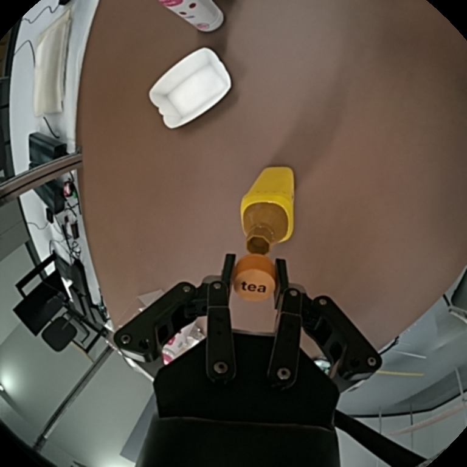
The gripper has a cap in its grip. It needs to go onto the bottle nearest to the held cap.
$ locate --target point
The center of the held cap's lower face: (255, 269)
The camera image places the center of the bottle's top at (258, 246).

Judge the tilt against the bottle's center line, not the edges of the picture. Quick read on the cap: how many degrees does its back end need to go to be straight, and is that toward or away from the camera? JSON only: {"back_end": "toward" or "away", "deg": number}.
{"back_end": "away", "deg": 5}

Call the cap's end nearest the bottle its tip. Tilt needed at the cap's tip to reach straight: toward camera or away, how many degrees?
Toward, 5°

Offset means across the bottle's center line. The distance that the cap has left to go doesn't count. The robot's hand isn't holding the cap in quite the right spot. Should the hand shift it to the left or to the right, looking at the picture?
It should shift it to the left.

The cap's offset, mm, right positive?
3.5 mm

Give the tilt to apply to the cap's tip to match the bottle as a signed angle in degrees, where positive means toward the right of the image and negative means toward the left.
+9°

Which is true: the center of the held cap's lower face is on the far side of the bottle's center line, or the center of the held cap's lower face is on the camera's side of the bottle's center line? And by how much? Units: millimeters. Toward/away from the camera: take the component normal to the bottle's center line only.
3.2 mm to the camera's side

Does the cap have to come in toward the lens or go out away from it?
out

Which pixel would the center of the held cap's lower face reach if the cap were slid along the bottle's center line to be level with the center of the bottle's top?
(262, 244)

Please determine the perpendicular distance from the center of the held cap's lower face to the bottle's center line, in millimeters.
4.7
